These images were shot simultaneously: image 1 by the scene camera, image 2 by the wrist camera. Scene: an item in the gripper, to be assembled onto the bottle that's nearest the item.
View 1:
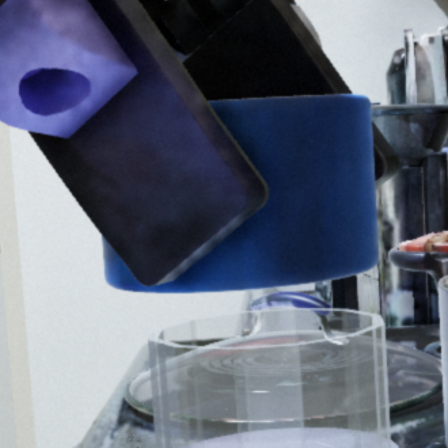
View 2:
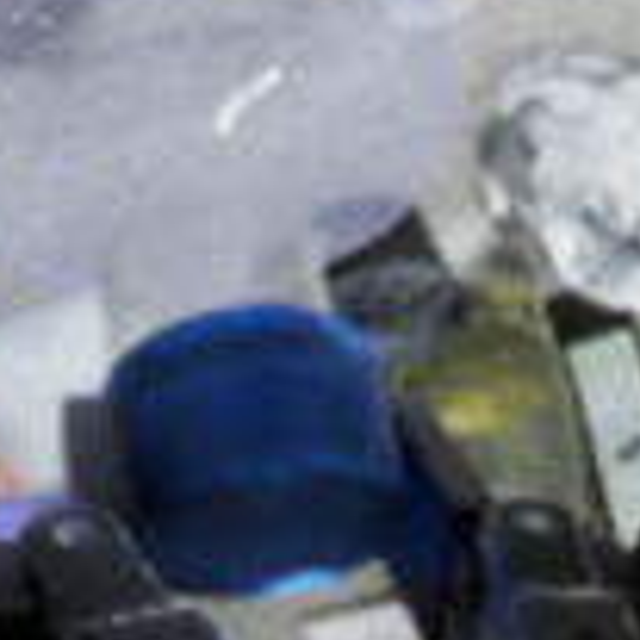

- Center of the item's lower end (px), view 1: (244, 276)
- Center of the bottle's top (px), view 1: (267, 327)
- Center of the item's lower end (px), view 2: (238, 383)
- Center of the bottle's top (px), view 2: (220, 355)
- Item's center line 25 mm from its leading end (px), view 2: (260, 536)
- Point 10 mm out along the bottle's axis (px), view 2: (227, 411)
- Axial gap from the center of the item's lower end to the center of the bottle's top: 7.6 mm
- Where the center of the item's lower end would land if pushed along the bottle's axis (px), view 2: (232, 340)
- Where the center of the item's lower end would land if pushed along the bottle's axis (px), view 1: (247, 325)
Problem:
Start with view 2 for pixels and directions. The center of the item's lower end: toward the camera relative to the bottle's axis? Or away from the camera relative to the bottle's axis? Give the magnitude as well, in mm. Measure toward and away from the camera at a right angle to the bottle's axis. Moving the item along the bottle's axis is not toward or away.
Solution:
Toward, 3.7 mm
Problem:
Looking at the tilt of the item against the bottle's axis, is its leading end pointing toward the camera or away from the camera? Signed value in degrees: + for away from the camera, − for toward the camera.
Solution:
0
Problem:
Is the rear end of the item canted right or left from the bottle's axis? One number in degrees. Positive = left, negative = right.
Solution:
-1
